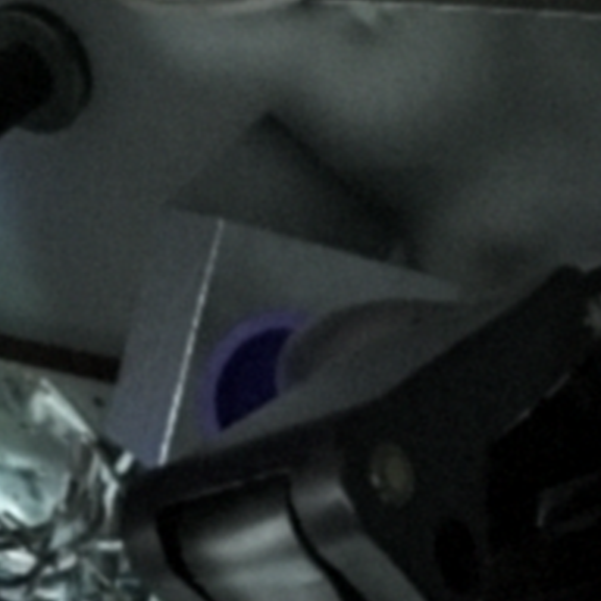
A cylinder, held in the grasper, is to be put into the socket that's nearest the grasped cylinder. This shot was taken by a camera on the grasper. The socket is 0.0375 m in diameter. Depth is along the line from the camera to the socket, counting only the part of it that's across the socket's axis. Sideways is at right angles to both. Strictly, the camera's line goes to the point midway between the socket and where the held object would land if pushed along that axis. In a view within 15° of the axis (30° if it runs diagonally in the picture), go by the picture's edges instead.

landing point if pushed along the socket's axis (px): [262, 349]
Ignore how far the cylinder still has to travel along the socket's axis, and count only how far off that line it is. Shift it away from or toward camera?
Away
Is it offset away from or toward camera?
Toward
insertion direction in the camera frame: [-0.54, -0.09, 0.84]
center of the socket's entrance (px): [279, 396]
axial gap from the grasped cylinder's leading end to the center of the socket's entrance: 33.3 mm
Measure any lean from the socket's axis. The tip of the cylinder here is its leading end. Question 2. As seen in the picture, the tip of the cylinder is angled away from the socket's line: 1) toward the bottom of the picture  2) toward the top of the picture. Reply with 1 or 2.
1
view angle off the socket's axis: 28°
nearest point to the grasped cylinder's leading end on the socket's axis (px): [337, 422]
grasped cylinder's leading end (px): [319, 372]
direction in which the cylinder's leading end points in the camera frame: [-0.55, -0.01, 0.84]
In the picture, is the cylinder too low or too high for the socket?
It's too high in the picture.
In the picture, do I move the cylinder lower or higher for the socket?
Move it lower in the picture.
